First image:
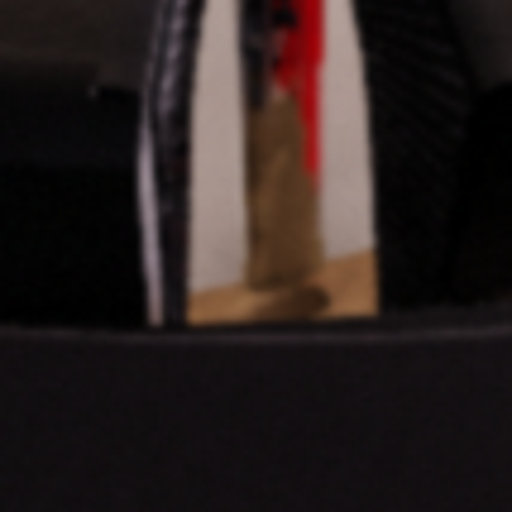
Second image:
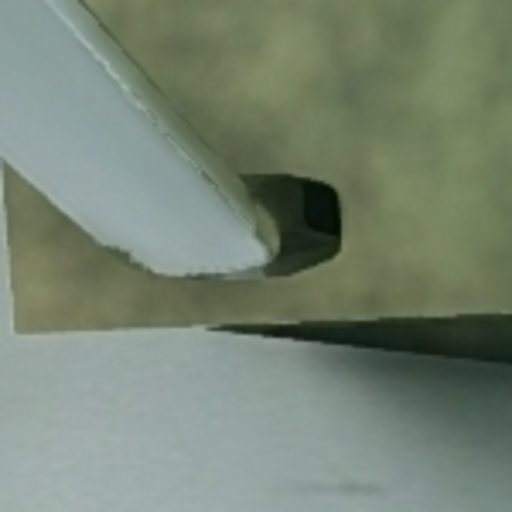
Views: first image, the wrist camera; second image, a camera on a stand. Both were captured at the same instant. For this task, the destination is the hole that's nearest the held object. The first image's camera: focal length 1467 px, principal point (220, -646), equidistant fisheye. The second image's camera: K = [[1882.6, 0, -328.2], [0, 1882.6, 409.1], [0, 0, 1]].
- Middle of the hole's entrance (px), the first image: (278, 307)
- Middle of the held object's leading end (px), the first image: (283, 279)
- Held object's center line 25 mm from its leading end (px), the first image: (283, 188)
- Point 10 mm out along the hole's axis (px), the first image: (277, 256)
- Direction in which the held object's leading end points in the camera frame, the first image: [0.03, 0.90, 0.44]
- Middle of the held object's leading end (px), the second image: (205, 251)
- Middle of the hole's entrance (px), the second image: (240, 227)
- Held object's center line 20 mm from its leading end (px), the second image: (125, 174)
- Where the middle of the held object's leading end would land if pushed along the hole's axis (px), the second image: (224, 247)
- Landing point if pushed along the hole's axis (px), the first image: (283, 299)
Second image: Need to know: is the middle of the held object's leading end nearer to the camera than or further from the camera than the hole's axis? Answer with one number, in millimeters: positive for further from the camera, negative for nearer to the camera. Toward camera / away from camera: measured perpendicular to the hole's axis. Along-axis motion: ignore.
1
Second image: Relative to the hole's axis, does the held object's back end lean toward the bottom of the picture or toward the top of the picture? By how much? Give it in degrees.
Up, 17 degrees
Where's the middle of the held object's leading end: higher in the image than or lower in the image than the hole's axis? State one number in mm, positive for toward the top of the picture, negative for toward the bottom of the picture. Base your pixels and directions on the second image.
-1
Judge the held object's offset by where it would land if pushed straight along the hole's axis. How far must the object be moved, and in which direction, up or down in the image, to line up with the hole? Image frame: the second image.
1 mm up
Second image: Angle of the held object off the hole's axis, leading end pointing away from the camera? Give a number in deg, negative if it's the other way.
9
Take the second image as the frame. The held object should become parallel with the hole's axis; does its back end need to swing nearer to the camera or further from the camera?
Further
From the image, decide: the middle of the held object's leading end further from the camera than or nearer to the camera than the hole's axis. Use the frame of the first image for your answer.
Further
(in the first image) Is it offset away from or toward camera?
Away
